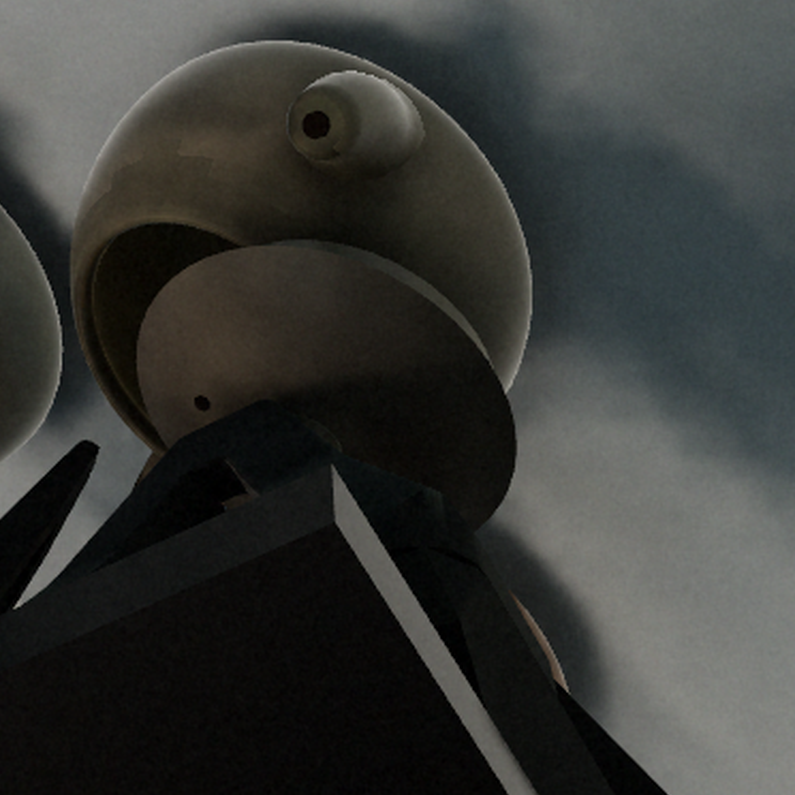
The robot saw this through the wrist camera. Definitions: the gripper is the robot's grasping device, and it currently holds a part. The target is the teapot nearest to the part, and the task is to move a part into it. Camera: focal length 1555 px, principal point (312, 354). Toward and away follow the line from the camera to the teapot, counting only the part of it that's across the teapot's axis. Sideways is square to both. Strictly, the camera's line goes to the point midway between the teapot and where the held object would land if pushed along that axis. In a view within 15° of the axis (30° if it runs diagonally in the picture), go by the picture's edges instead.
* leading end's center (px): (340, 375)
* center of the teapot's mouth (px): (209, 363)
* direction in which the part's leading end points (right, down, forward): [0.34, -0.60, 0.72]
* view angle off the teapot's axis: 49 degrees
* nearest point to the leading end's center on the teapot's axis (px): (188, 384)
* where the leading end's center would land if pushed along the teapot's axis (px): (361, 352)
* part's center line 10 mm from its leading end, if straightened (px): (303, 415)
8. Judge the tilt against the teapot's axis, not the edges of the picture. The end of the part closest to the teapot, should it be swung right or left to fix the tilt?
It should be swung right.
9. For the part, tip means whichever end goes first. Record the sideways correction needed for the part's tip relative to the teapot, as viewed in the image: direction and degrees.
Right, 10°
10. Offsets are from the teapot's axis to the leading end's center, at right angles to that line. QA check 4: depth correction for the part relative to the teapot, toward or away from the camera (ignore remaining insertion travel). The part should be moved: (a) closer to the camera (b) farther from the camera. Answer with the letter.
b
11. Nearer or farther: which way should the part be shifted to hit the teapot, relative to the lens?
Farther
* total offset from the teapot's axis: 28.1 mm
